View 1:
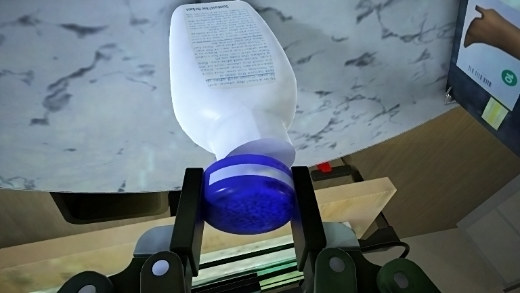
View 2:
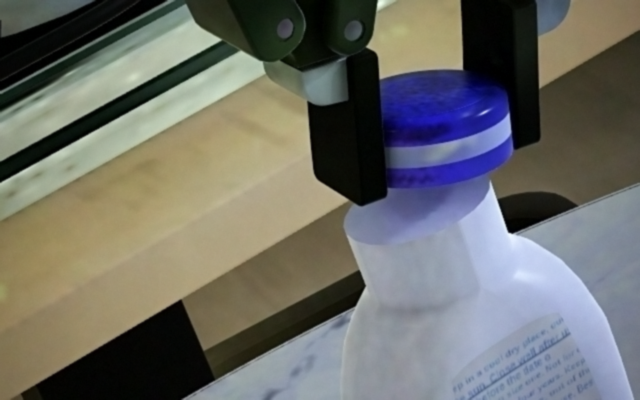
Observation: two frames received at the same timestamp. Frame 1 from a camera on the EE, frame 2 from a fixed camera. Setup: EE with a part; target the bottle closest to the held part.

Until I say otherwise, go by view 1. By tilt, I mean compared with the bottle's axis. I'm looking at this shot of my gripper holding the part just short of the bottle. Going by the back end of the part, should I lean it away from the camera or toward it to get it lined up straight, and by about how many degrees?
Away from the camera, 4.0°
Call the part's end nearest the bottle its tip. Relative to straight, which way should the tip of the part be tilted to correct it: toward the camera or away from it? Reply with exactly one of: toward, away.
toward
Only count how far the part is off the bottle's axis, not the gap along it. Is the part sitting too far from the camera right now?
No
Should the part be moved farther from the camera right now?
Yes
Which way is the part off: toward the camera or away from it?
Toward the camera, 1.5 mm.
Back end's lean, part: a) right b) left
b
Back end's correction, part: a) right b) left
a
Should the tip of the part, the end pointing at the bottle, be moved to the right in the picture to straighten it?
No
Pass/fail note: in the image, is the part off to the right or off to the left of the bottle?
Off to the left
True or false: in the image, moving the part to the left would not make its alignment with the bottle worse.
False
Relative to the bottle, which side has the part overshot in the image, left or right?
Left
